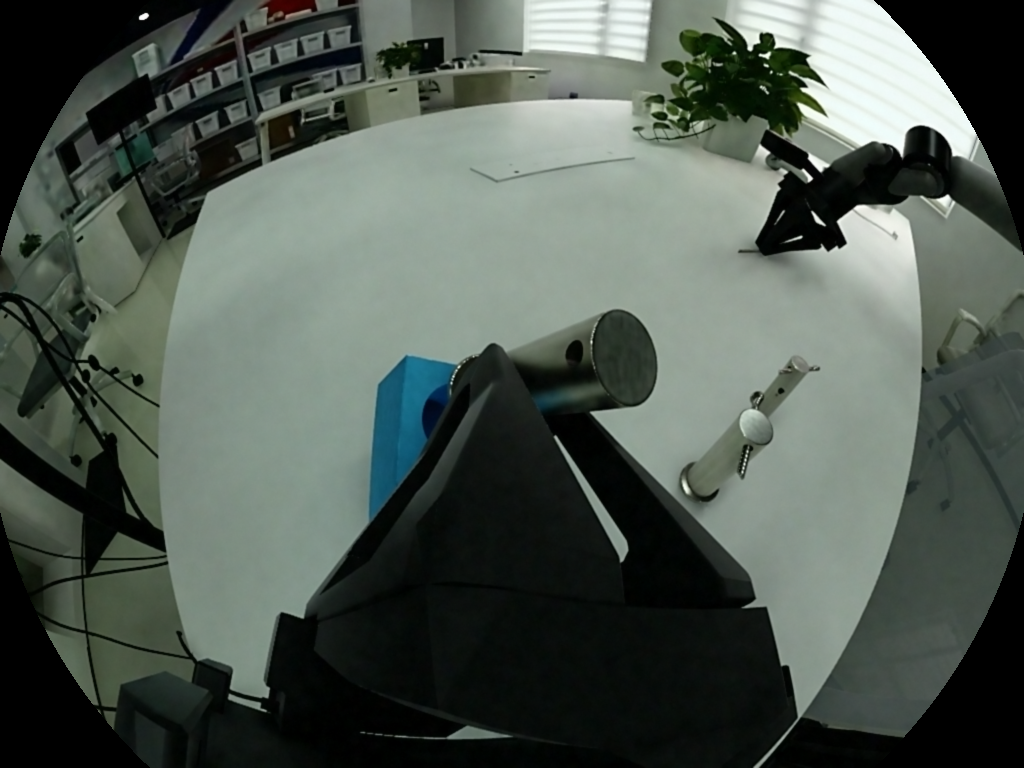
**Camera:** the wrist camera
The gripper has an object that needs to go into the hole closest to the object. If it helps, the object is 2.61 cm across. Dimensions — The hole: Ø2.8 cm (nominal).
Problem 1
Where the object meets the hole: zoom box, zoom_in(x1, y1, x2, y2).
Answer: zoom_in(390, 210, 770, 590)
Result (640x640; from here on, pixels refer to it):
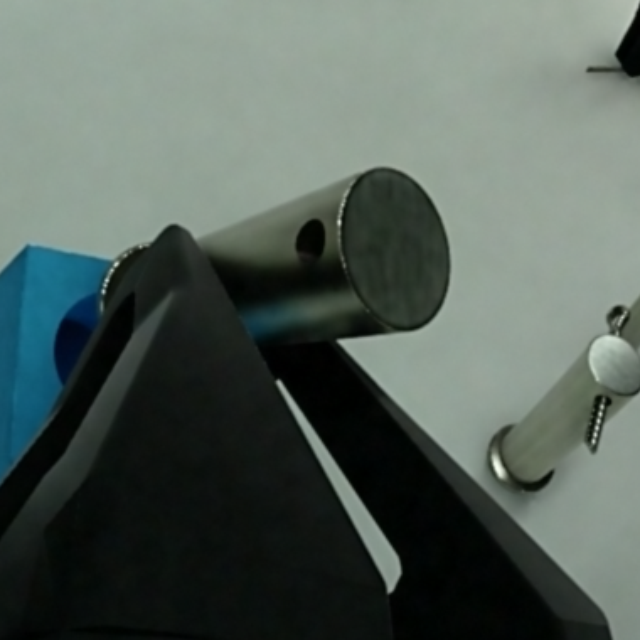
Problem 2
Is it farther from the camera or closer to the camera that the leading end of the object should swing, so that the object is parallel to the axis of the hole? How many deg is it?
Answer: Closer, 4°
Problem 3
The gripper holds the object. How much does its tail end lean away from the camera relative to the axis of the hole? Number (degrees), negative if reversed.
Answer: -4
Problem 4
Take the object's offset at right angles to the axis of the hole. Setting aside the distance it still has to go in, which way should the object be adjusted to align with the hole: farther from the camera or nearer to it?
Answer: Nearer
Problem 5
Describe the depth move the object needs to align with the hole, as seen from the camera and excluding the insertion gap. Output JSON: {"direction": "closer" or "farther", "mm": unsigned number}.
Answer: {"direction": "closer", "mm": 5.6}
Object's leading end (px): (156, 307)
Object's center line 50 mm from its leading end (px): (321, 267)
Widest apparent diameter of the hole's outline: 129 px
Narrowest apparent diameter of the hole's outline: 116 px
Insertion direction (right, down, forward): [-0.53, 0.21, 0.82]
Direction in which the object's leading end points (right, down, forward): [-0.50, 0.13, 0.85]
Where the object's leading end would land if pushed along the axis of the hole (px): (127, 319)
